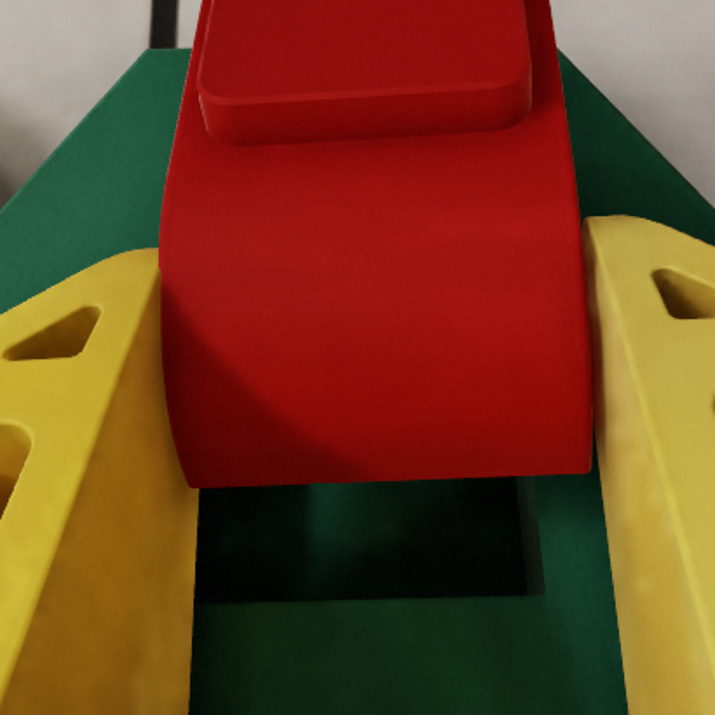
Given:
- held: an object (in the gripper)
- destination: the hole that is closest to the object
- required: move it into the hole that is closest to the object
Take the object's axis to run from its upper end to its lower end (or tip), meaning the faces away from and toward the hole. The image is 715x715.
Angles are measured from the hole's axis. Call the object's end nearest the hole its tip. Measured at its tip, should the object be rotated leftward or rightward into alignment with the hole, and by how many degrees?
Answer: Leftward, 4°

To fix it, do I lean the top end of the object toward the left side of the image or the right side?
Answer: Right side

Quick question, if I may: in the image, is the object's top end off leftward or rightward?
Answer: It is off 4° leftward.

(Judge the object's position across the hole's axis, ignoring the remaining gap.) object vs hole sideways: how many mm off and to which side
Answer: 4.1 mm, right

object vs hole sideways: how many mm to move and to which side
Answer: 4.1 mm, left

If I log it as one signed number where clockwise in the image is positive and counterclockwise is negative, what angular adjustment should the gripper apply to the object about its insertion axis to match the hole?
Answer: -2°

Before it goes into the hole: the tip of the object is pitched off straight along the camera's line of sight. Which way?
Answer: Toward the lens

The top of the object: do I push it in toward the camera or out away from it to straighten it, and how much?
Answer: In toward the camera, 8 degrees

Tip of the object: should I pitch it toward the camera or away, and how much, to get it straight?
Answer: Away, 8°

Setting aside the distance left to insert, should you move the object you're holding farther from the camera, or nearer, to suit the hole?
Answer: Nearer

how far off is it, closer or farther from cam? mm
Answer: farther, 3.0 mm
